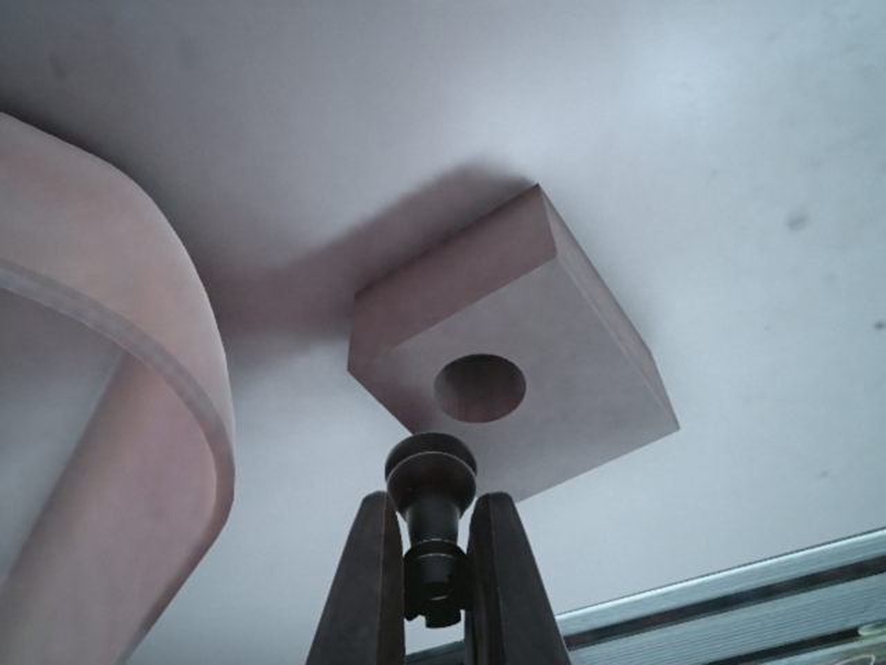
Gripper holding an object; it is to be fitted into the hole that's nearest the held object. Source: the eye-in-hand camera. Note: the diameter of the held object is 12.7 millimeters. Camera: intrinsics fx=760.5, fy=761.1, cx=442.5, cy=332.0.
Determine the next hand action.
Tilt the object's rear end 4° to the far side, pivoting on its leading end. Move the object 7.5 mm right and 5.4 mm to the near side. Then push it straight in.

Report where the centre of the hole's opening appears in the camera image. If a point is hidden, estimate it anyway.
(479, 389)

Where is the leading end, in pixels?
(430, 464)

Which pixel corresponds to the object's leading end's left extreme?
(384, 468)

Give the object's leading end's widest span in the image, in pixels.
92

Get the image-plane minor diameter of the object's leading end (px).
67

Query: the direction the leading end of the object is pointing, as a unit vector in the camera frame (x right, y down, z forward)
[-0.04, -0.56, 0.83]

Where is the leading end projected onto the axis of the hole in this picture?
(483, 433)

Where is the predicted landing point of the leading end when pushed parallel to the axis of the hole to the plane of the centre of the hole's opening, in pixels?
(429, 420)
